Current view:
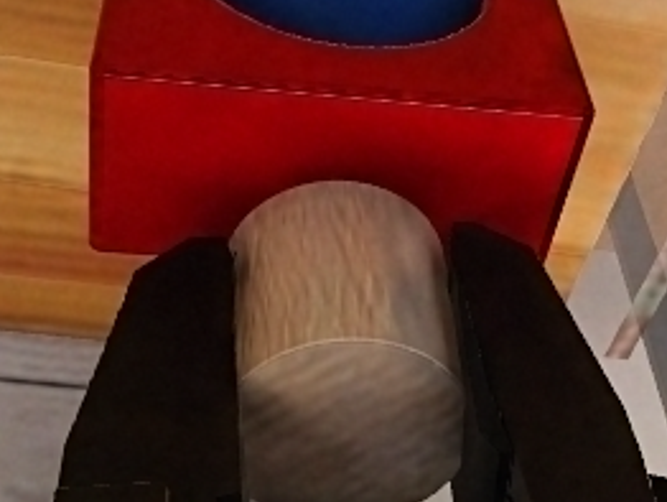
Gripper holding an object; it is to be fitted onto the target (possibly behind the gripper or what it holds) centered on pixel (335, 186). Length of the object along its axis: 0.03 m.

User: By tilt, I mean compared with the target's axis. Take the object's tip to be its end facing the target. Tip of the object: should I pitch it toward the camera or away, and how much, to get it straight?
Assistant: Toward, 5.5°
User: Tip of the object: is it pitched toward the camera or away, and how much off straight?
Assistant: Away, 5.5°
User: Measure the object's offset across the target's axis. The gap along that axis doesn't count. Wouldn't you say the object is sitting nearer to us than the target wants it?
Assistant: No
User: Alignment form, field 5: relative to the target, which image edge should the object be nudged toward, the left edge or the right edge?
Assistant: Right edge
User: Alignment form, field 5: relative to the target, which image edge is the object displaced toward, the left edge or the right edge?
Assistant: Left edge
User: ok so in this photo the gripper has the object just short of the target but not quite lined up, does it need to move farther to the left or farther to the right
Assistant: farther to the right
